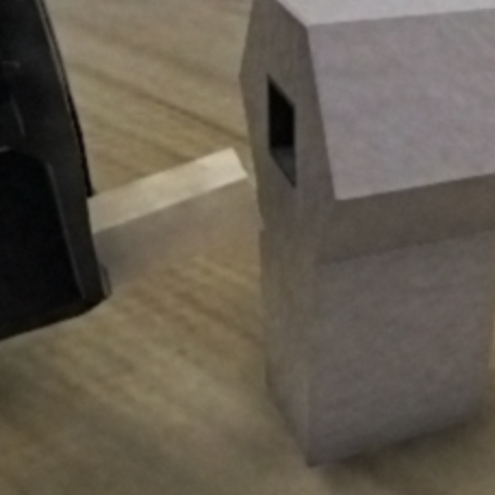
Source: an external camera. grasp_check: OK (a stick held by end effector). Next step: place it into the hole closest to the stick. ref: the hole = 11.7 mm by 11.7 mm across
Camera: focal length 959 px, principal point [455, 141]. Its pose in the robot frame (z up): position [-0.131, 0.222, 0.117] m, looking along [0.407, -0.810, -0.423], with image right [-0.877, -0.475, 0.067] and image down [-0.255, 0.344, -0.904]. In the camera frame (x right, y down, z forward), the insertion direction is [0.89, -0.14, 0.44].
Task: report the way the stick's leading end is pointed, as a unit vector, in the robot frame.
[-0.58, -0.78, 0.24]

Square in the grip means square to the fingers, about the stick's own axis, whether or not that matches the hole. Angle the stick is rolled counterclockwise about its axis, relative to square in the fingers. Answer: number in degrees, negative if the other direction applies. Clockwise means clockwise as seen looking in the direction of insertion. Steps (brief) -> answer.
Across its leading end, its midline runs from [239, 160] to [257, 214]
Square in the fingers, that would run from [239, 160] to [257, 214]
So it's rolled about 0°
=> 0

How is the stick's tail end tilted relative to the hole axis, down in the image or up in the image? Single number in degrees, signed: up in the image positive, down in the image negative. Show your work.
Leading end at [248, 188]
20 mm back along its center line: [117, 236]
If it were straight, that would be at [111, 210]
The difference has a component of 27.1 px down in the image
At about 6.91 px/mm, that's 27.1 / 6.91 = 3.9 mm
Its tail end leans asin(3.9 / 20) = 11° that way, so its leading end points up in the image
=> -11

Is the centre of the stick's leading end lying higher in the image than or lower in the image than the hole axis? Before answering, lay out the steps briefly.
Leading end at [248, 188], hole at [281, 130]
Gap along the axis ≈ 4.8 mm
Pushed straight in, it lands at [279, 183]
Its miss has a component of 51.6 px down in the image
Scale that way ≈ 6.59 px/mm
Offset = 51.6 / 6.59 = 7.8 mm
=> Lower

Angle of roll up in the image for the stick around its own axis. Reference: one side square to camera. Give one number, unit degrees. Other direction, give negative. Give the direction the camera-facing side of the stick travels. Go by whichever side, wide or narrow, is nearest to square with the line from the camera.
-31

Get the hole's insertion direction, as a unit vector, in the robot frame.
[-0.56, -0.83, 0.00]

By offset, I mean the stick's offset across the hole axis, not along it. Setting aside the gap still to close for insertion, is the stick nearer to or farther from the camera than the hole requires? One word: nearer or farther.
farther

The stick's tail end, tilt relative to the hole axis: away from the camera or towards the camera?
Away

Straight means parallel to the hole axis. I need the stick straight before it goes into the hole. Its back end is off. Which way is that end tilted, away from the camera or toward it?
Away from the camera.

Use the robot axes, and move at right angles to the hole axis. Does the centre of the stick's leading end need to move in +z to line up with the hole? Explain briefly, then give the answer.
Move down in the image ≈ -7.8 mm, along [-0.38, 0.26, -0.89]
Move away from the camera ≈ -5.6 mm, along [0.73, -0.50, -0.46]
z: -7.8 × -0.89 + -5.6 × -0.46 = 9.5 mm
=> Yes

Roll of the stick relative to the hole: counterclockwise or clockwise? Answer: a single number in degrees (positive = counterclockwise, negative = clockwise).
-1

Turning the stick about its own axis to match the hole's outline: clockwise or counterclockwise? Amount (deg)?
1° counterclockwise

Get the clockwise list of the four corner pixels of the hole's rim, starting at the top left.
[268, 80], [293, 109], [294, 182], [270, 149]

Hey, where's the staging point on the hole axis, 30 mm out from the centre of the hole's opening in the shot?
[66, 160]

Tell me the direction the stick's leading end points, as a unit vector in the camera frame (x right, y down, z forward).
[0.90, -0.34, 0.29]

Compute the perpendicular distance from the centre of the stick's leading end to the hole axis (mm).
9.7
